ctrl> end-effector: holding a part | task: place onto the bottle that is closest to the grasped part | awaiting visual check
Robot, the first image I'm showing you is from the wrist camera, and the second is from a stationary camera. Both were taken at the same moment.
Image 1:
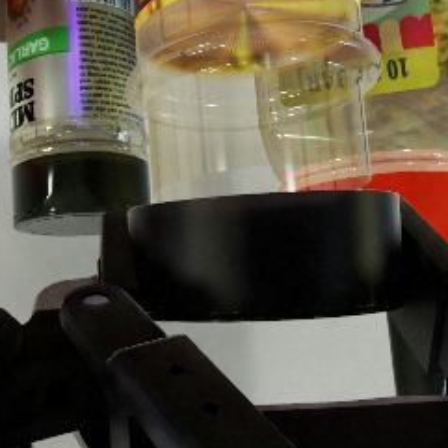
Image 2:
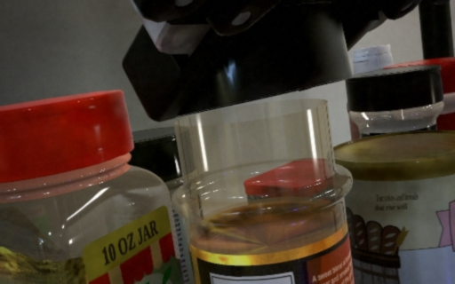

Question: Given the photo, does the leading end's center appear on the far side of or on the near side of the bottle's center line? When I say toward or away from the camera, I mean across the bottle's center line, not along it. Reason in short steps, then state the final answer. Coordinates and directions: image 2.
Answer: Image 2: leading end at x=258, y=98, bottle at x=259, y=177
Image 1: leading end at x=259, y=203, bottle at x=251, y=99
Let g be the gap along the axis, d the offset away from image 2's camera, and s the offset to the right in image 2
s ≈ 3.1 mm
In image 2 it looks 23.0 mm out along the axis: 0.97 g + 0.23 d = 23.0
In image 1 it looks -0.4 mm across the axis (right is positive): -0.83 d - 0.56 s = -0.4
Solving: g = 24.1 mm, d = -1.6 mm
Answer: near side
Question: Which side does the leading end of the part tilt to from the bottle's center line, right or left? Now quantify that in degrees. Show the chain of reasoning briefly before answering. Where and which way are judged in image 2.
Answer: Leading end at x=258, y=98
10 mm back along its center line: x=251, y=65
If it were straight, that would be at x=254, y=65
The difference has a component of 2.6 px left
At about 3.41 px/mm, that's 2.6 / 3.41 = 0.8 mm
Its rear end leans asin(0.8 / 10) = 5° that way, so its leading end points right
Answer: 5 deg right
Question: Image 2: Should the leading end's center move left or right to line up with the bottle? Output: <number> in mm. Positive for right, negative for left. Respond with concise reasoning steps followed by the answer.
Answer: Leading end at x=258, y=98, bottle at x=259, y=177
Gap along the axis ≈ 24.0 mm
Pushed straight on, it lands at x=269, y=177
Its miss has a component of 10.1 px right
Scale that way ≈ 3.29 px/mm
Offset = 10.1 / 3.29 = 3.1 mm
Answer: -3.1
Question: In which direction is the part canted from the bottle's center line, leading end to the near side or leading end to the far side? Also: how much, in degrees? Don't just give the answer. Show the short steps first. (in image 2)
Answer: If it were straight, the part would be seen about 85° from end-on
It's seen about 90° from end-on
Its rear end leans 90 - 85 = 5° to the far side, so its leading end points to the near side
Answer: 5 deg to the near side
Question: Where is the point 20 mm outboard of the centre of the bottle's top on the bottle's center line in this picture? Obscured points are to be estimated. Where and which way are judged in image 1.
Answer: x=259, y=188
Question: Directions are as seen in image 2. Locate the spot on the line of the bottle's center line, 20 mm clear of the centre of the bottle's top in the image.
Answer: x=250, y=113
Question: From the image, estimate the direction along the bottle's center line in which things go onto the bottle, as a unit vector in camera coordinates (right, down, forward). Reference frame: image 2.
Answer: [0.15, 0.98, 0.15]
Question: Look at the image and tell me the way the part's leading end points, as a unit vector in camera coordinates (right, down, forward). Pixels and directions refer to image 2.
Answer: [0.22, 0.97, 0.06]
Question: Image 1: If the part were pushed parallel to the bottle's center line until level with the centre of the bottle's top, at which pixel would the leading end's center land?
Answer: x=249, y=94
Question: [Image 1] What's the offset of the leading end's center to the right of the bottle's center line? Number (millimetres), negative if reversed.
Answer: -0.4
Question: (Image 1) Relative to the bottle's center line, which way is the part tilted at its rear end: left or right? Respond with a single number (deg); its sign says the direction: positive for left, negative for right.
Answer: +2
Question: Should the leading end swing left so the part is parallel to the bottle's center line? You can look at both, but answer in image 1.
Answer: yes
